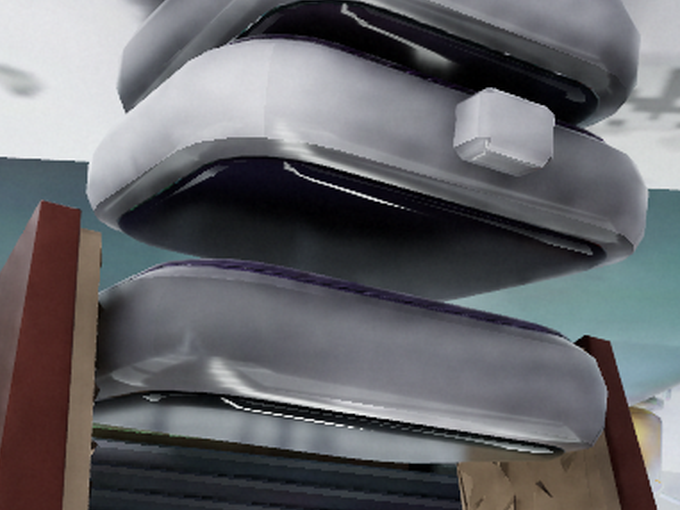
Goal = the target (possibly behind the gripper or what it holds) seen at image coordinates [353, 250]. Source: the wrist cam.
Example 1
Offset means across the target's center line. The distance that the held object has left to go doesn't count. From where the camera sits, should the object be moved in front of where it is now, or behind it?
in front

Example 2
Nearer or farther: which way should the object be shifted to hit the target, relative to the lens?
Nearer

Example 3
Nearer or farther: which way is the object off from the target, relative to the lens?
Farther

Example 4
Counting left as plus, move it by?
-3 mm
